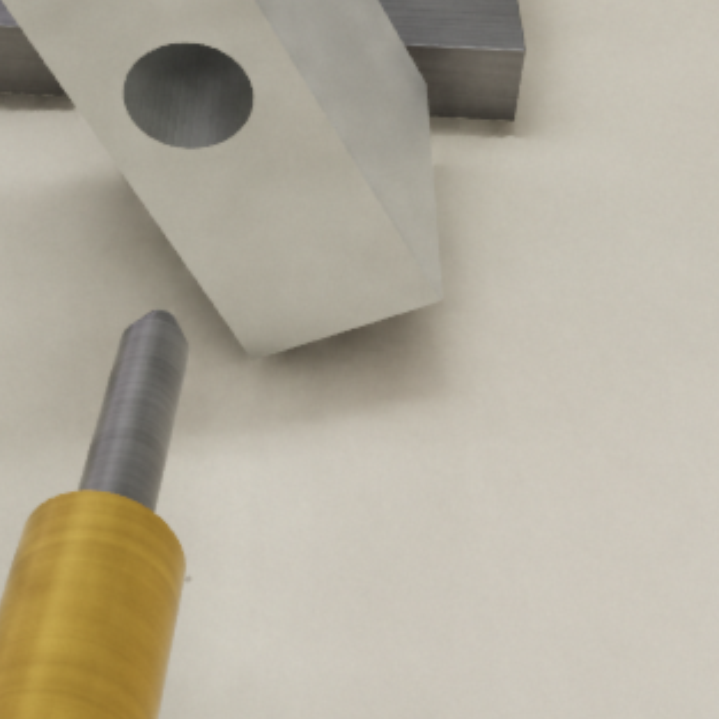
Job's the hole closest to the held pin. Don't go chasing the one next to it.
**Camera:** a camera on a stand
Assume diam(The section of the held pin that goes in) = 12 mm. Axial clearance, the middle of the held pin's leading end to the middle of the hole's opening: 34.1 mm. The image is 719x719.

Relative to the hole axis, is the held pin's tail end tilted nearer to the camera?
yes

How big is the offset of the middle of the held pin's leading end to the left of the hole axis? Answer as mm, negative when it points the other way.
0

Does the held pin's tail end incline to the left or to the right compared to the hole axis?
left

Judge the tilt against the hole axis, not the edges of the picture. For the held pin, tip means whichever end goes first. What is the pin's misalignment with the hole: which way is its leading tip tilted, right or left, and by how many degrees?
Right, 4.1 degrees

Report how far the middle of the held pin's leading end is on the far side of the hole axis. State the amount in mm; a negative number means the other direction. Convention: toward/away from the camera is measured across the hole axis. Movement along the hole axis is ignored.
0
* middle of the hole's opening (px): [187, 96]
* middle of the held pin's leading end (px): [161, 322]
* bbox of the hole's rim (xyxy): [123, 42, 253, 148]
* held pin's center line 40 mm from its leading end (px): [75, 664]
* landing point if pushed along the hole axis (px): [188, 96]
